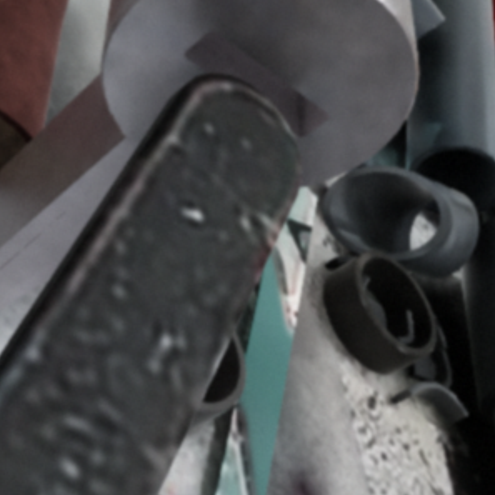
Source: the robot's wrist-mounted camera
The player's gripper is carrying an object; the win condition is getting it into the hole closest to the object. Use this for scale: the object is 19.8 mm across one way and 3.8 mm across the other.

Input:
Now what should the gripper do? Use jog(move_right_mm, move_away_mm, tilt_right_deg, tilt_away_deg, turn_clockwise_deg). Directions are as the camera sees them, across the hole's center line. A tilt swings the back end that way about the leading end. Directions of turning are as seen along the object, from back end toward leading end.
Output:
jog(0.0, -0.1, 18, 7, 3)

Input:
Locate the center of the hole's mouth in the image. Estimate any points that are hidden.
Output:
(258, 86)

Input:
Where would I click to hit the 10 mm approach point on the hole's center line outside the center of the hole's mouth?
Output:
(258, 140)

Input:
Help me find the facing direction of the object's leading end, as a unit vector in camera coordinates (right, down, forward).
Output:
[0.34, -0.59, 0.73]

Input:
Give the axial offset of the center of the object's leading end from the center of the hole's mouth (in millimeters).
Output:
3.1 mm

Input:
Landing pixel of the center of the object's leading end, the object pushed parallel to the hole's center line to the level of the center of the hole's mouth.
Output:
(259, 86)

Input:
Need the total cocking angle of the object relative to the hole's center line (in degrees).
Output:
19°
